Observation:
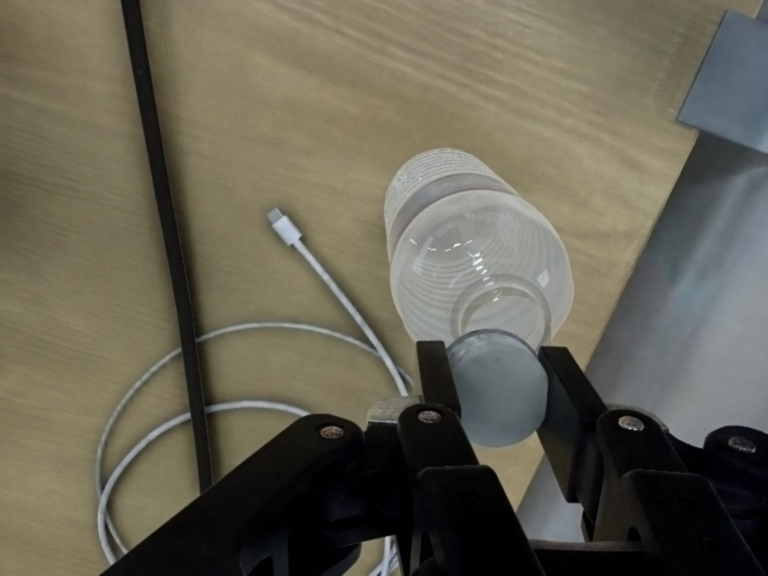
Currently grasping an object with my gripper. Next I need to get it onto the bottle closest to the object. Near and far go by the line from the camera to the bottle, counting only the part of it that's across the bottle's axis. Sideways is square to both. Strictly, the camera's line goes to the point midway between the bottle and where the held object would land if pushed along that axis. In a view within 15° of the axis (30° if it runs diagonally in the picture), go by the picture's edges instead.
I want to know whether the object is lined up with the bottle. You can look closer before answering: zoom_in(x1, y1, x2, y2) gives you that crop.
zoom_in(360, 190, 600, 430)
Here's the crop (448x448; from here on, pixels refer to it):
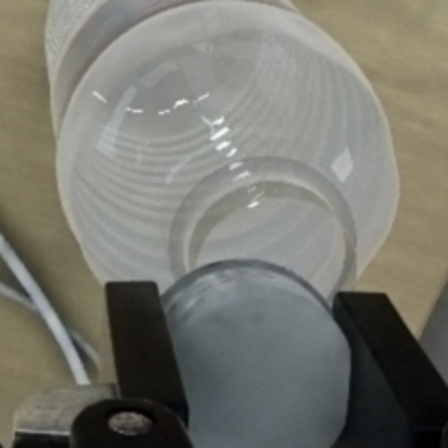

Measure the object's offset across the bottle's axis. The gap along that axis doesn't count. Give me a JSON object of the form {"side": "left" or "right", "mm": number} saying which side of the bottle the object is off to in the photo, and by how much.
{"side": "left", "mm": 10}

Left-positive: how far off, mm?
10 mm

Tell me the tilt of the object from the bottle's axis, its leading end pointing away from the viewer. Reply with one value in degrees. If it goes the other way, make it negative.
9

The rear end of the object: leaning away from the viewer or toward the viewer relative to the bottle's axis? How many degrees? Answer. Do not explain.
9° toward

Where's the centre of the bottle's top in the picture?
(266, 255)

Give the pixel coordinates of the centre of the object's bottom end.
(239, 359)

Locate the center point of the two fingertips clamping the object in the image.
(238, 346)

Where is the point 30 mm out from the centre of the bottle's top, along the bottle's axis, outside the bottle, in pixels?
(308, 339)

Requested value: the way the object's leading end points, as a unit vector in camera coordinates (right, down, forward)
[-0.02, -0.15, 0.99]

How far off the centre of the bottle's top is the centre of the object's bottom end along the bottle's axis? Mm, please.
29 mm

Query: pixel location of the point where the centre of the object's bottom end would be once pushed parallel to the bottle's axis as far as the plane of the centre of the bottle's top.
(208, 277)

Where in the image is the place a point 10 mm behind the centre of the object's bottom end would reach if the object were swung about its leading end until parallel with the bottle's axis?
(252, 395)
